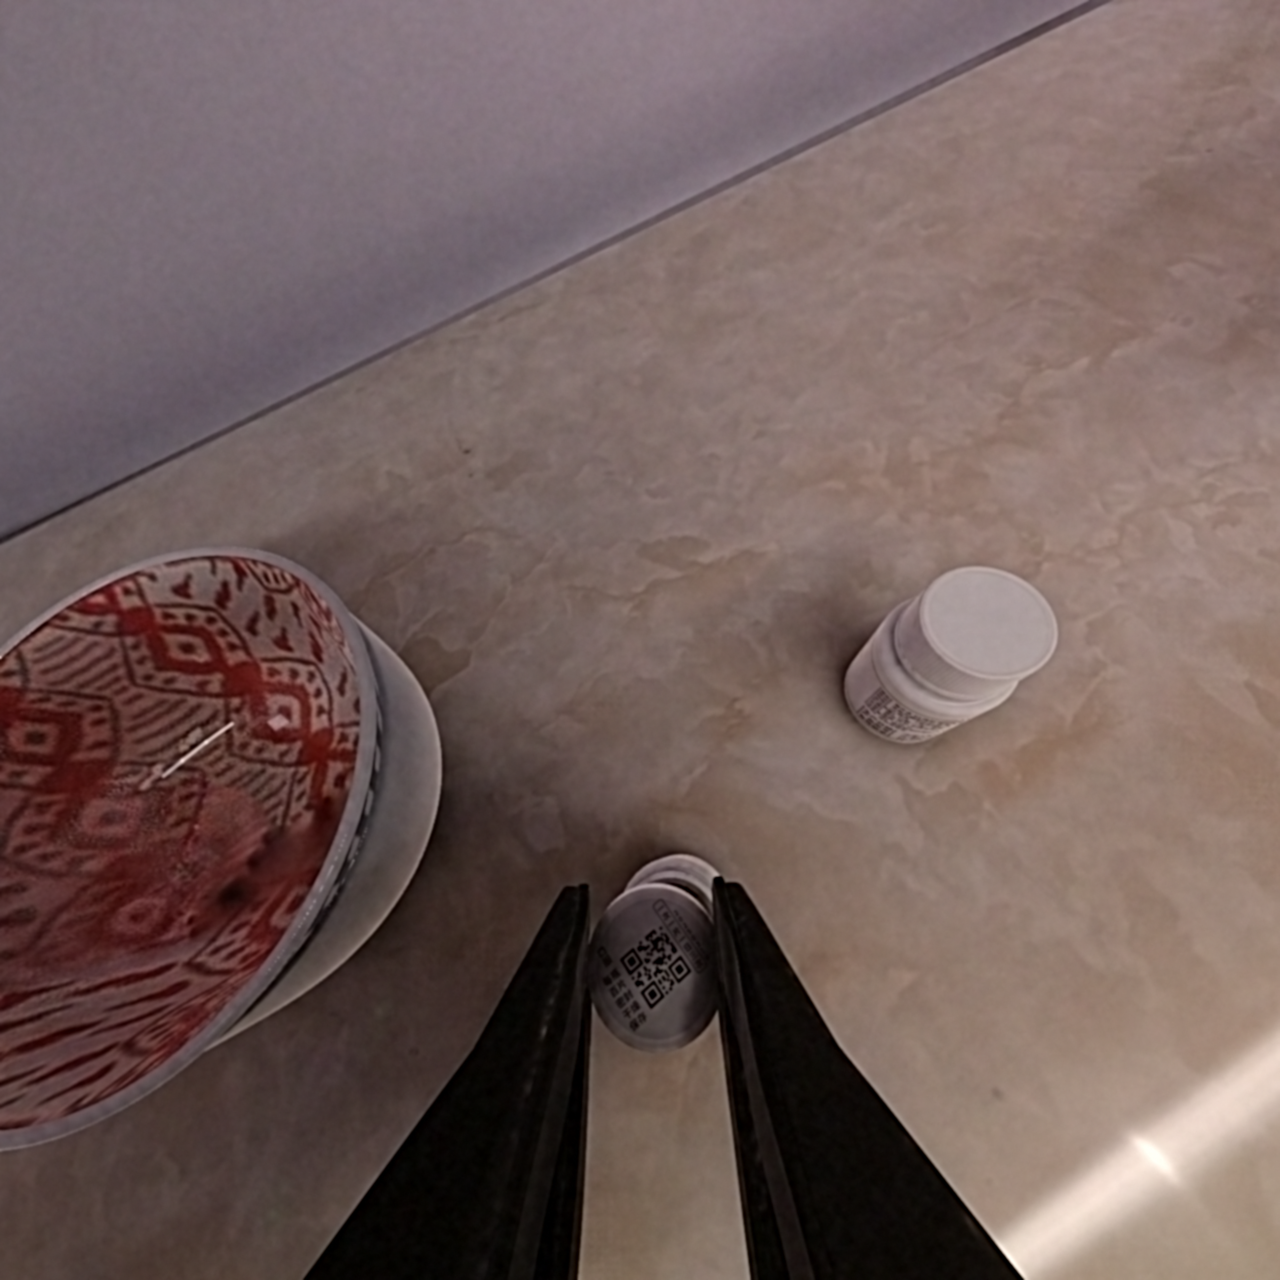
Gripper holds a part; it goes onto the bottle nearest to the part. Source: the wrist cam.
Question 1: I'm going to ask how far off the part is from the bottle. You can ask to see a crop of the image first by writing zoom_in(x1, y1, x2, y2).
zoom_in(530, 810, 810, 1090)
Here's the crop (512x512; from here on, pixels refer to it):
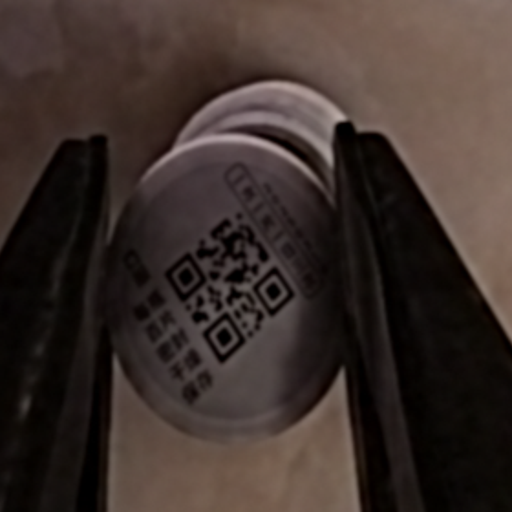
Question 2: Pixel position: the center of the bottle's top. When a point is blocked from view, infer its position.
(257, 226)
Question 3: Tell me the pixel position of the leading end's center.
(231, 267)
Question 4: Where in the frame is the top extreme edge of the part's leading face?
(229, 134)
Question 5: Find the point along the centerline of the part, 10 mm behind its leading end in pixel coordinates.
(229, 281)
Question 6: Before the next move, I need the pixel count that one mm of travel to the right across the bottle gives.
8.5
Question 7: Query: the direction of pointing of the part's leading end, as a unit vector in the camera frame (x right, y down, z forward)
[0.04, 0.44, 0.90]
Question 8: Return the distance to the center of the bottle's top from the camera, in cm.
12.3 cm
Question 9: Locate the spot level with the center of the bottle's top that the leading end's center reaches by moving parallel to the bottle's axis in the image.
(237, 254)
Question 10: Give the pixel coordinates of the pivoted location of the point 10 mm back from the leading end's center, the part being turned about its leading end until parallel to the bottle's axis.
(220, 289)
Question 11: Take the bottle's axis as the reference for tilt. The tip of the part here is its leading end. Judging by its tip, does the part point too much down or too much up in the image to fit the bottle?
down
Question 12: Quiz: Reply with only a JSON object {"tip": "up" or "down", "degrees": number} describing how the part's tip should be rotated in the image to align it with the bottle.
{"tip": "up", "degrees": 4}
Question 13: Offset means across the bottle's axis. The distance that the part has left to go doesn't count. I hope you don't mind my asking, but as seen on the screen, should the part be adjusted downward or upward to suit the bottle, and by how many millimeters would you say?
Upward, 2.9 mm
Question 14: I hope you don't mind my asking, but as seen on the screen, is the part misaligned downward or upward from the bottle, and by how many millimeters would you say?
Downward, 2.9 mm
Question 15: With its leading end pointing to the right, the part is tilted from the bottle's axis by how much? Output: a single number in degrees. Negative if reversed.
-5
